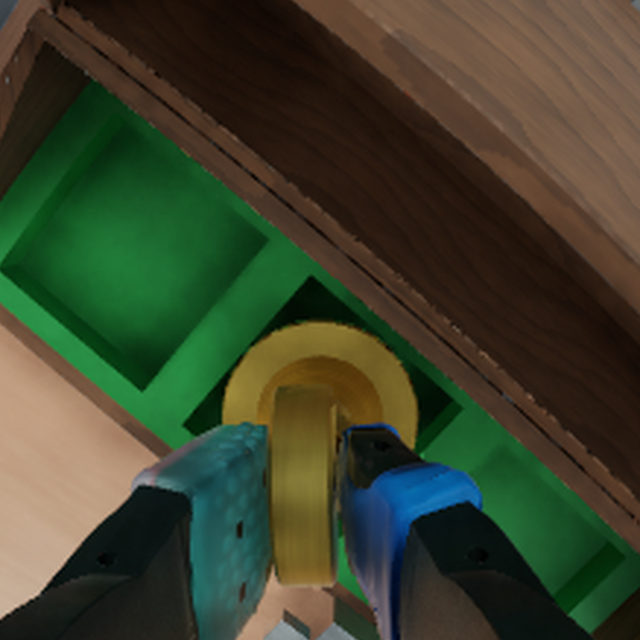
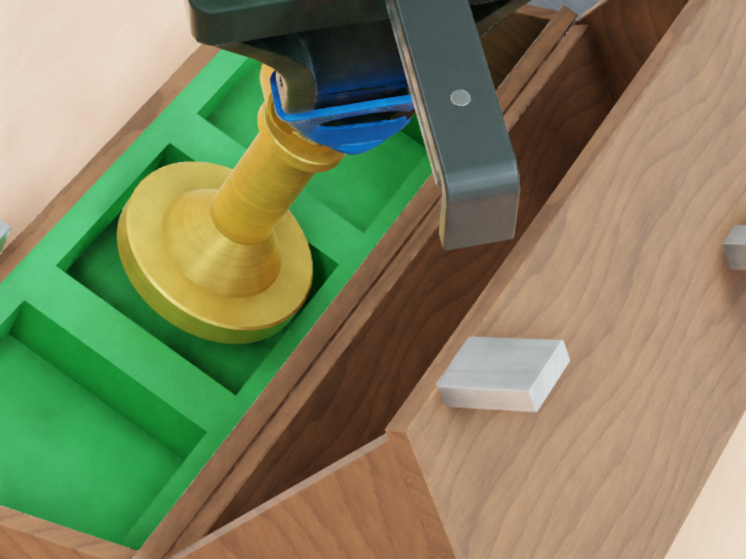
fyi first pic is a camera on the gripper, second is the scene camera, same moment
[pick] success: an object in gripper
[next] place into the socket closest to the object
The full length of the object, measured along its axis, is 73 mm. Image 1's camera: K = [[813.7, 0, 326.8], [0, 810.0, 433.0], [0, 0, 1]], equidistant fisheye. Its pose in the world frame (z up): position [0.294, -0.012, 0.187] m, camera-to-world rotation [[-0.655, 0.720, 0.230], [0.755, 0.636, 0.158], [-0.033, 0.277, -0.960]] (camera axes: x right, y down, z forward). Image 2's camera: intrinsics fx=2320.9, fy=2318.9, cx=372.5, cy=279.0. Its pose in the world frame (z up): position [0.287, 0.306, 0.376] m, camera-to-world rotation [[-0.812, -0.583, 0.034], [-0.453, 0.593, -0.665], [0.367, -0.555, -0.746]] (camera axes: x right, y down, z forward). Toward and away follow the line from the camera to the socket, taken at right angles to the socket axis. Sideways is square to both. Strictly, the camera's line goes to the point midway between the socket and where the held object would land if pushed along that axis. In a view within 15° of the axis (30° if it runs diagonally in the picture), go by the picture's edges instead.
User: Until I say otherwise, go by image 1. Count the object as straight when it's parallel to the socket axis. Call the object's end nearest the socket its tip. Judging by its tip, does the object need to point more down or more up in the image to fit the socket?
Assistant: up

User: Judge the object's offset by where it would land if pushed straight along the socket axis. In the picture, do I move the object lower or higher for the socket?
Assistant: Move it lower in the picture.

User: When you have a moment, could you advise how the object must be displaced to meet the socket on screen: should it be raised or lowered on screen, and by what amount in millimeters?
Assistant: Lowered, 1.2 mm

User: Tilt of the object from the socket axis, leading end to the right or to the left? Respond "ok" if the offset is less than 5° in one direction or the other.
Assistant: ok
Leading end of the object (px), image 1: (320, 413)
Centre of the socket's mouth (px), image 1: (321, 416)
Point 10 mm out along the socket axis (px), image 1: (319, 429)
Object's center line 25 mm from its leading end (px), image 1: (316, 437)
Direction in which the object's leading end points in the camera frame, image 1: [0.03, -0.19, 0.98]
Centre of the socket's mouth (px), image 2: (201, 265)
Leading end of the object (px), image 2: (210, 259)
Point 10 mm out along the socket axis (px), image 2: (217, 236)
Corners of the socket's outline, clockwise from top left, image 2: (169, 141), (340, 264), (236, 396), (54, 265)
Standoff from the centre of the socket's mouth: 2.0 mm
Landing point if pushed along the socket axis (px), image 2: (206, 265)
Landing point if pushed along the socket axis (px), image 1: (321, 411)
